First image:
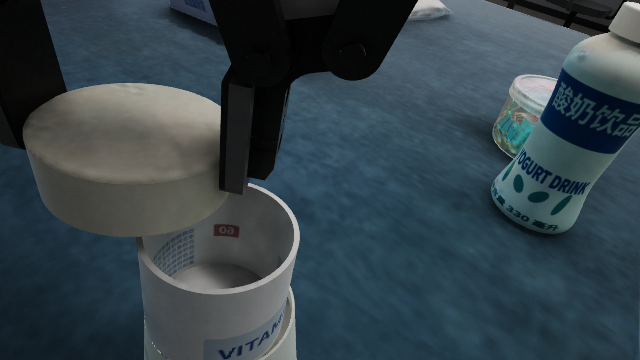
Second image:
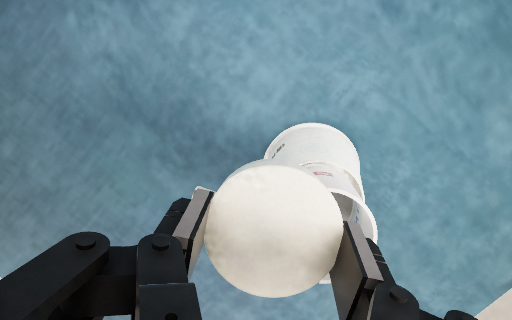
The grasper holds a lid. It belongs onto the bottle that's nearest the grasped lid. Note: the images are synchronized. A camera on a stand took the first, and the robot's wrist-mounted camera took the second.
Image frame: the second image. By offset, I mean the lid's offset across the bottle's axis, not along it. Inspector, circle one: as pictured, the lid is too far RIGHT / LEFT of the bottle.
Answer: Left
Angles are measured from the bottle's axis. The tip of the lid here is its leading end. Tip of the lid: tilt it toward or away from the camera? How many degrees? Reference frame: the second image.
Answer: Toward, 3°
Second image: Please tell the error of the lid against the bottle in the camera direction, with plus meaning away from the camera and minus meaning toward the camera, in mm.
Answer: -16.9 mm
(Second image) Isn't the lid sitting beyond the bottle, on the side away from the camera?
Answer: No
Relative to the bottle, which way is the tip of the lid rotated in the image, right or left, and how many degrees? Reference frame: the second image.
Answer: Left, 2 degrees
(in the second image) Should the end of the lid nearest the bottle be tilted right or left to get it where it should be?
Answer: right
